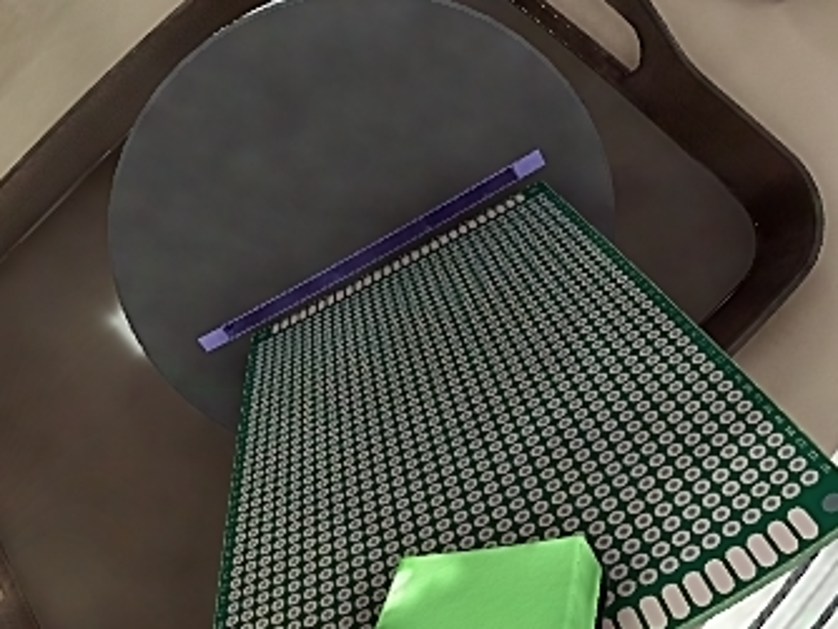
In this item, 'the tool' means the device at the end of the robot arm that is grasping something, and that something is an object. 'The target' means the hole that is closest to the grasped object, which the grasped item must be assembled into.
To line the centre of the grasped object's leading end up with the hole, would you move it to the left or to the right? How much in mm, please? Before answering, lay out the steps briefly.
Leading end at (396, 262), hole at (367, 256)
Gap along the axis ≈ 1.6 mm
Pushed straight in, it lands at (395, 260)
Its miss has a component of 27.1 px to the right
Scale that way ≈ 4.15 px/mm
Offset = 27.1 / 4.15 = 6.5 mm
Answer: 6.5 mm left
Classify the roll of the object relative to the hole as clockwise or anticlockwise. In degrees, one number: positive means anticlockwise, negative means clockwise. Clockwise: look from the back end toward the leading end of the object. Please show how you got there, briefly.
Across its leading end, its midline runs from (254, 336) to (542, 182)
Matched to the hole, that would run from (256, 339) to (540, 179)
So it's rolled about 1° clockwise
Answer: -1
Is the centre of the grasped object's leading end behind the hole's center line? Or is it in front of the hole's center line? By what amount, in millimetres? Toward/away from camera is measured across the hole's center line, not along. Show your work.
Leading end at (396, 262), hole at (367, 256)
Gap along the axis ≈ 1.6 mm
Pushed straight in, it lands at (395, 260)
Its miss has a component of 9.9 px away from the viewer
Scale that way ≈ 3.79 px/mm
Offset = 9.9 / 3.79 = 2.6 mm
Answer: 2.6 mm behind
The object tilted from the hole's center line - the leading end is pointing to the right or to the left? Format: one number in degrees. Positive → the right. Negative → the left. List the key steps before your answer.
Leading end at (396, 262)
50 mm back along its center line: (428, 368)
If it were straight, that would be at (425, 372)
The difference has a component of 2.8 px to the right
At about 5.64 px/mm, that's 2.8 / 5.64 = 0.5 mm
Its back end leans asin(0.5 / 50) = 1° that way, so its leading end points to the left
Answer: -1
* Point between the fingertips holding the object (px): (513, 598)
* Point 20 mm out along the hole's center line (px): (373, 291)
